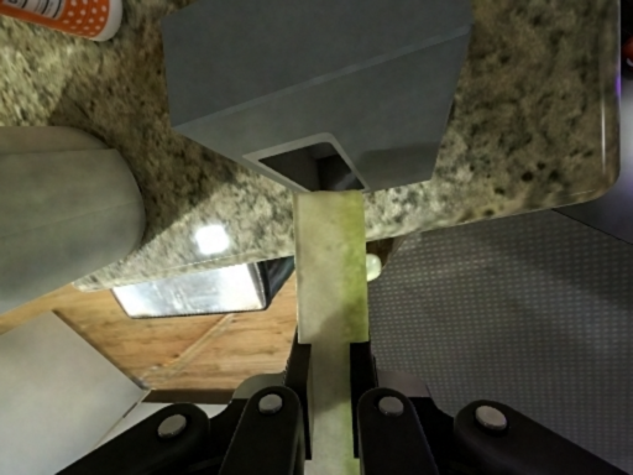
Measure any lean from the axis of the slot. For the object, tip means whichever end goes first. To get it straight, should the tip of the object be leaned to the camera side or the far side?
Lean it 5° to the far side.
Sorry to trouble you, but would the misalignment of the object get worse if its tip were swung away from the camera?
No
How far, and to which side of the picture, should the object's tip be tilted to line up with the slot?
6° to the left
